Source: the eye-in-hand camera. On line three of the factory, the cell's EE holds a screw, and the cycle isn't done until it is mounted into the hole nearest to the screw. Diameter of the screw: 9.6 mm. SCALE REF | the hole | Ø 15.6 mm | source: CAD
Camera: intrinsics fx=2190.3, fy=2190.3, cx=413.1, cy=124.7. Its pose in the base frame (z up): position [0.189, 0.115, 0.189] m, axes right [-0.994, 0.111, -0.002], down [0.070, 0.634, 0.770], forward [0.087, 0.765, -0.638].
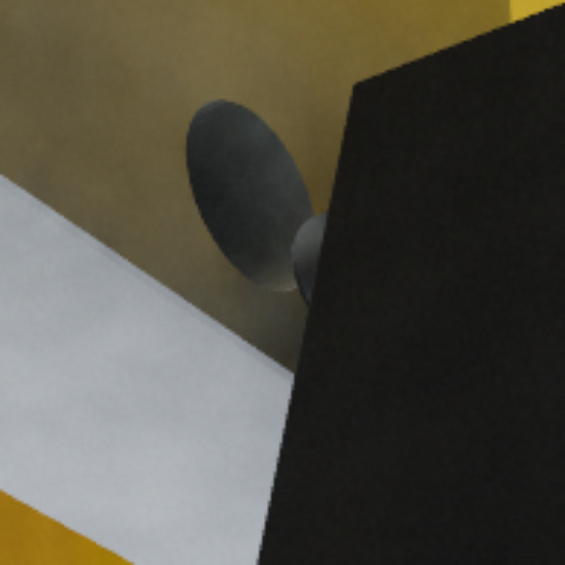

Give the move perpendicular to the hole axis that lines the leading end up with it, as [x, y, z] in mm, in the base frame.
[3.3, -5.8, -5.0]
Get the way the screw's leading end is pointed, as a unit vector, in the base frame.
[0.84, 0.54, -0.04]
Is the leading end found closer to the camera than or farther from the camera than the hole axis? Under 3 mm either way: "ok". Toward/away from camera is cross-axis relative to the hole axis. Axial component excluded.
ok
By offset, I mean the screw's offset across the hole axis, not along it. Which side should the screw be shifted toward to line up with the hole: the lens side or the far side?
the lens side
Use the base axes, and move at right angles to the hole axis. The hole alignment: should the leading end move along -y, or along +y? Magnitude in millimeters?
-y, 5.8 mm
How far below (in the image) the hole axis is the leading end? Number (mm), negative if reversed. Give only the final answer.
8.2
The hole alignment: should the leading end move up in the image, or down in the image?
Up
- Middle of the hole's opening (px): (253, 194)
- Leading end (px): (330, 279)
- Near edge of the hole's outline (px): (200, 215)
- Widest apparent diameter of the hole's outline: 205 px
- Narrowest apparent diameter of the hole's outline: 107 px
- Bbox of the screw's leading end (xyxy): [287, 220, 370, 339]
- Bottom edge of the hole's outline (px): (295, 289)
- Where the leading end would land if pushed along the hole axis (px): (305, 289)
